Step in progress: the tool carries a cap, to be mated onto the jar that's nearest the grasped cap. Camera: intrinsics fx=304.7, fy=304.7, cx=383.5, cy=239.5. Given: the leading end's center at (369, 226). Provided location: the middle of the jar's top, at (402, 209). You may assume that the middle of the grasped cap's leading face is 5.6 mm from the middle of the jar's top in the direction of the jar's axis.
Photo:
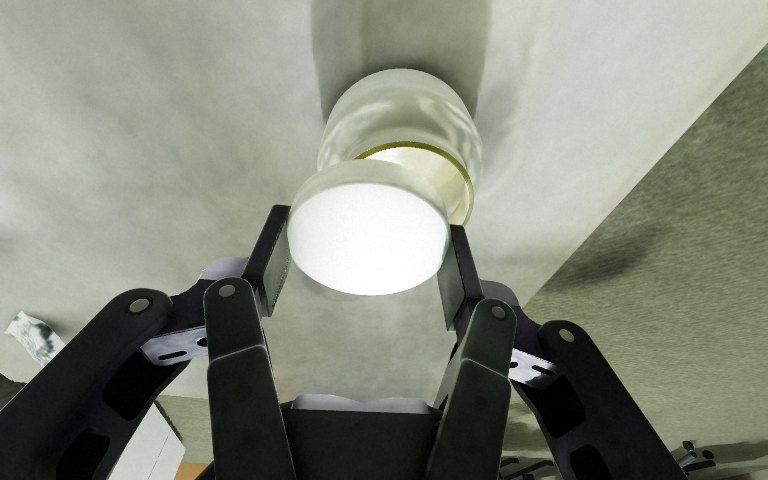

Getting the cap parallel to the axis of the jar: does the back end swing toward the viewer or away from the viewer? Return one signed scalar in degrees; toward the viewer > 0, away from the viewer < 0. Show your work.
If it were straight, the cap would be seen about 40° from end-on
It's seen about 43° from end-on
Its back end leans 43 - 40 = 3° away from the viewer, so its leading end points toward the viewer
Final answer: 3
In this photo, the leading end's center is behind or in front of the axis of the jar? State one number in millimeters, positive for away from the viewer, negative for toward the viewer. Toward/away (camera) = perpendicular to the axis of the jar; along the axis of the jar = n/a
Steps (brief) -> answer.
Leading end at (369, 226), jar at (402, 209)
Gap along the axis ≈ 5.6 mm
Pushed straight on, it lands at (370, 218)
Its miss has a component of 8.3 px away from the viewer
Scale that way ≈ 1.88 px/mm
Offset = 8.3 / 1.88 = 4.4 mm
Final answer: 4.4
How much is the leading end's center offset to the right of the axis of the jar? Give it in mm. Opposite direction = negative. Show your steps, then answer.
Leading end at (369, 226), jar at (402, 209)
Gap along the axis ≈ 5.6 mm
Pushed straight on, it lands at (370, 218)
Its miss has a component of 32.4 px to the left
Scale that way ≈ 2.35 px/mm
Offset = 32.4 / 2.35 = 13.8 mm
Final answer: -13.8
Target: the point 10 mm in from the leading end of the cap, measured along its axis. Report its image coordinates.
(368, 244)
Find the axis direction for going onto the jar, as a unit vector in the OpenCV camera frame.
[0.00, -0.67, 0.74]
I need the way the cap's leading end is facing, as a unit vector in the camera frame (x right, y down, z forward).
[0.01, -0.72, 0.70]
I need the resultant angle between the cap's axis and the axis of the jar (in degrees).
4
